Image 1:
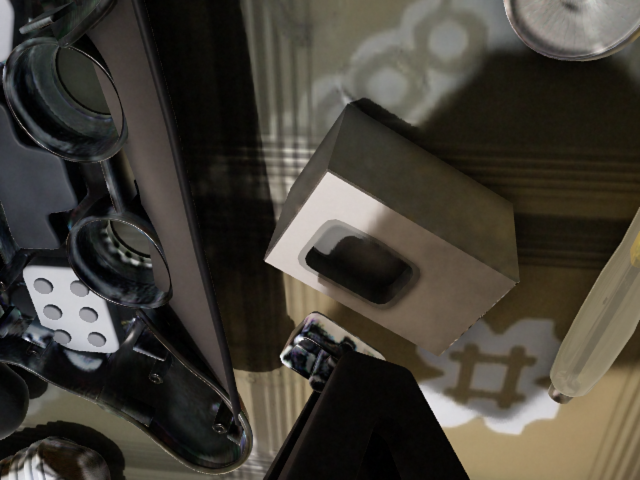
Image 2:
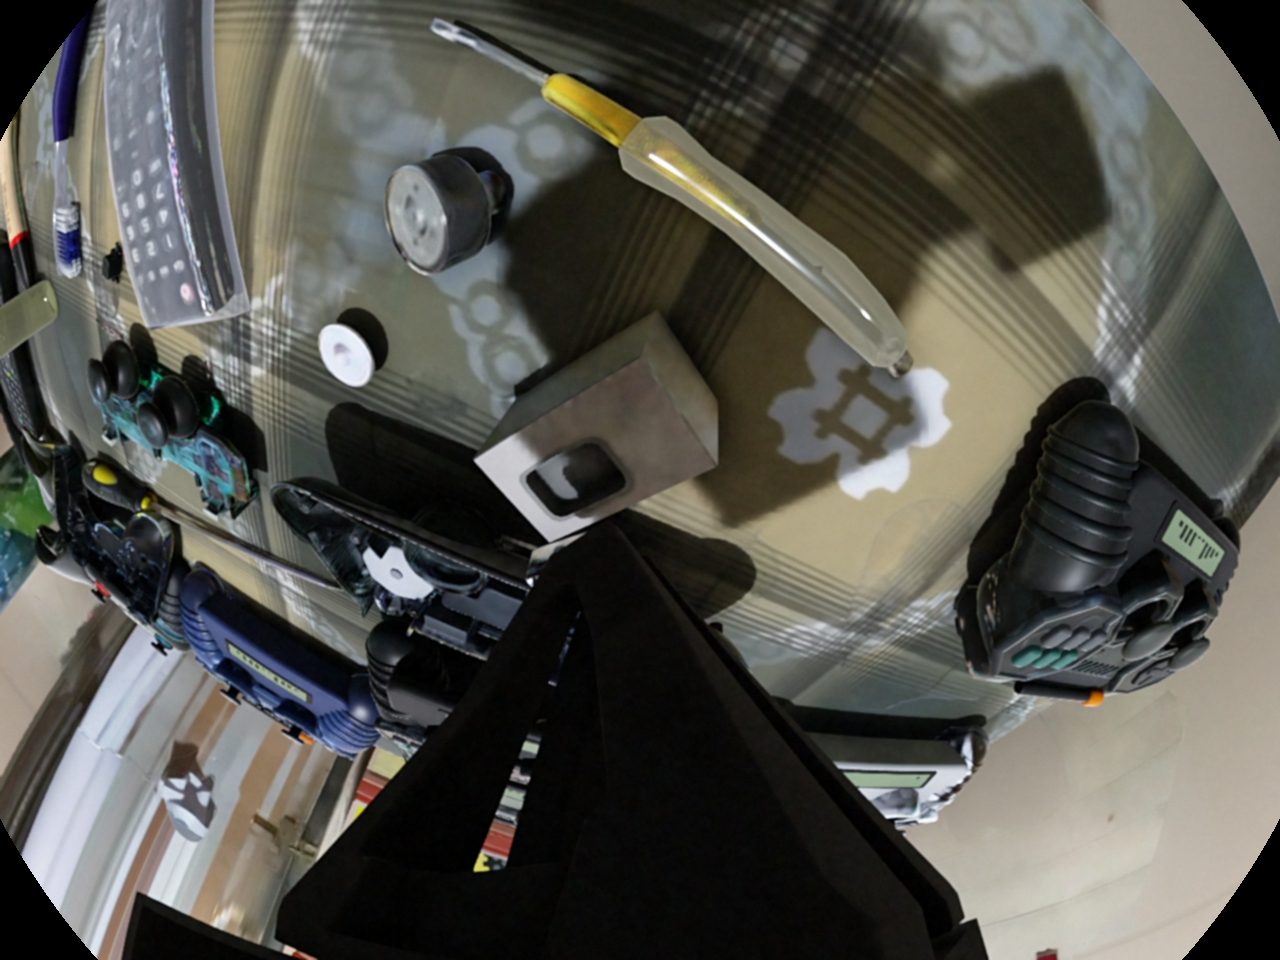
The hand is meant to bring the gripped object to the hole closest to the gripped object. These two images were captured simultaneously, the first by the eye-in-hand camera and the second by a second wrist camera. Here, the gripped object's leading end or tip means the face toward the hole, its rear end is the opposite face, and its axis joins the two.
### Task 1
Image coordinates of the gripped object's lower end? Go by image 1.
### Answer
[338, 346]
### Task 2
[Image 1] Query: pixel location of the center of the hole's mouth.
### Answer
[359, 265]
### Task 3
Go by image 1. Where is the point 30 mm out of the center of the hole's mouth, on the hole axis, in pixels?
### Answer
[339, 366]
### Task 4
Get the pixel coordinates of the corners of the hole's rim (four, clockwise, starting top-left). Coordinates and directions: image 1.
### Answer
[333, 218], [420, 268], [383, 308], [300, 262]
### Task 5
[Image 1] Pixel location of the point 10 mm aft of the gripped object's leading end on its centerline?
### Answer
[325, 382]
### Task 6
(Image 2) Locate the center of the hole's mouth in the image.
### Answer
[573, 480]
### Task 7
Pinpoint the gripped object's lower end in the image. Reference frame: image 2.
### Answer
[579, 555]
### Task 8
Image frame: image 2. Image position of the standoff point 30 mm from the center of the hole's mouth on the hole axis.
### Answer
[535, 578]
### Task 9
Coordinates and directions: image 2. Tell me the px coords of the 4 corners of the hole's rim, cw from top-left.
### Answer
[518, 476], [592, 435], [631, 485], [557, 520]
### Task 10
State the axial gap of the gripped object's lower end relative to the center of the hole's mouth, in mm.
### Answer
18.5
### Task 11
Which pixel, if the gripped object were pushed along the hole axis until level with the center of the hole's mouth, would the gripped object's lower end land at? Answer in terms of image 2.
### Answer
[597, 498]
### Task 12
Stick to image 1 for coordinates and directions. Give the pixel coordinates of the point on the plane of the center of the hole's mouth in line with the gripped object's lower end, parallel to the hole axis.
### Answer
[351, 287]
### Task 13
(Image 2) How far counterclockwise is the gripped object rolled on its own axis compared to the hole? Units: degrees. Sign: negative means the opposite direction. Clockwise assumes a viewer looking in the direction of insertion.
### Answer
0
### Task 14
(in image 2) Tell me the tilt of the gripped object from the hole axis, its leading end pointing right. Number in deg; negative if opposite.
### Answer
2
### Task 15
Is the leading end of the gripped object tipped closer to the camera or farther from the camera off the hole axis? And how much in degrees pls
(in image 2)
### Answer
6° closer
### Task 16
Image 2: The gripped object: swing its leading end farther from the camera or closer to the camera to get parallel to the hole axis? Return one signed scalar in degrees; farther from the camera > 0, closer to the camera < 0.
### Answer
6
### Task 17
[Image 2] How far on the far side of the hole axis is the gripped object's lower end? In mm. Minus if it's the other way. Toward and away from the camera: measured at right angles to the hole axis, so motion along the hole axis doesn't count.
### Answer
2.5
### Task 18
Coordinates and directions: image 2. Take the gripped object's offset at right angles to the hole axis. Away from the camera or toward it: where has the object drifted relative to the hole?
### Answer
Away from it
